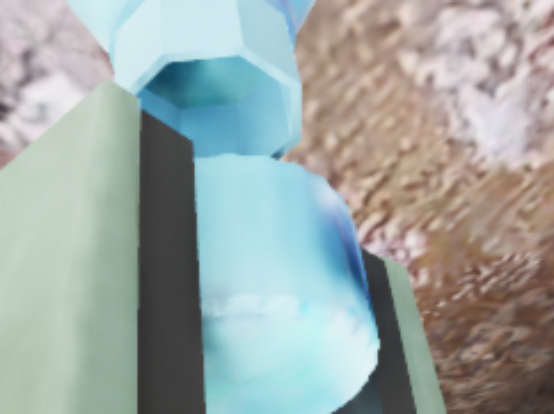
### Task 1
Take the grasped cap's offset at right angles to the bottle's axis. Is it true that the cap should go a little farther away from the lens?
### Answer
No
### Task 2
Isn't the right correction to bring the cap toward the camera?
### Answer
Yes
